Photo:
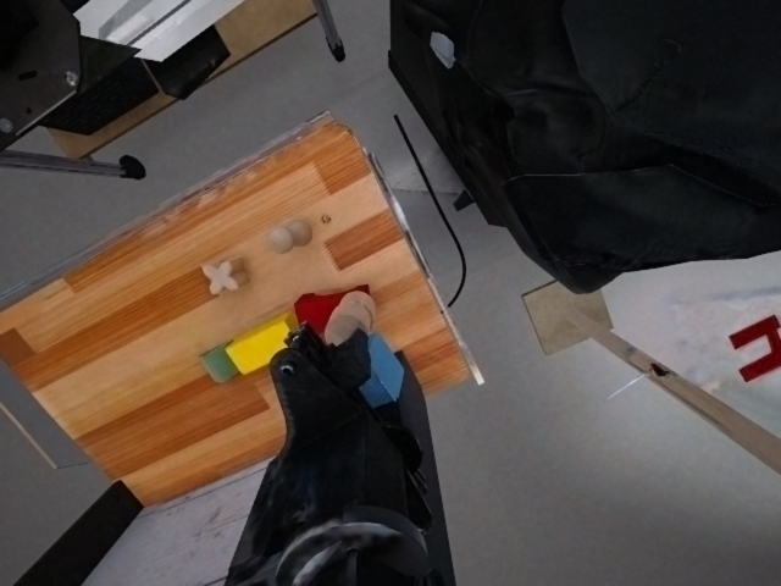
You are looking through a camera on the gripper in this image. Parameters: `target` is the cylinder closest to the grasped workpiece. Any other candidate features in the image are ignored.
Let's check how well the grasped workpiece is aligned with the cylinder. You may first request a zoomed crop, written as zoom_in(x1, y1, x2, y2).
zoom_in(330, 300, 480, 450)
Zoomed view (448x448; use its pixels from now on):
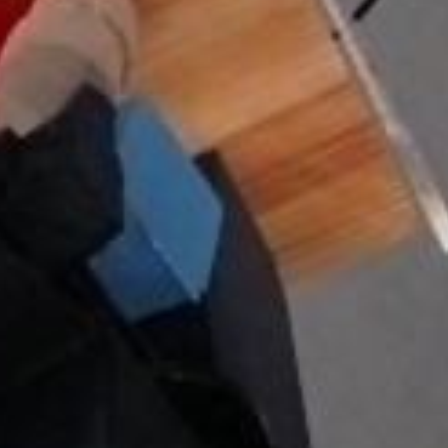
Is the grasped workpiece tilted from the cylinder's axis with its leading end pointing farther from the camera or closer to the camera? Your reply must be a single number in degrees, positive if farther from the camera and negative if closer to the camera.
-11
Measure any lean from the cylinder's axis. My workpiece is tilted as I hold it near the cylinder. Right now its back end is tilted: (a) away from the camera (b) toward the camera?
a
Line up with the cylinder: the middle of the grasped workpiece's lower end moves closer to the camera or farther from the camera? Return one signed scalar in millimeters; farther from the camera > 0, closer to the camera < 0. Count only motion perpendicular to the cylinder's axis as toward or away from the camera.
-1
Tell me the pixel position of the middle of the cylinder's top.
(49, 104)
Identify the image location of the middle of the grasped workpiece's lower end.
(122, 175)
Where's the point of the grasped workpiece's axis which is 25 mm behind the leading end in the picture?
(91, 258)
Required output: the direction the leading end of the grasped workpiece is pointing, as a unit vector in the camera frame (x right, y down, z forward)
[0.16, -0.41, 0.90]
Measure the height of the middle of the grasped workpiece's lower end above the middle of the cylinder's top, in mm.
24 mm
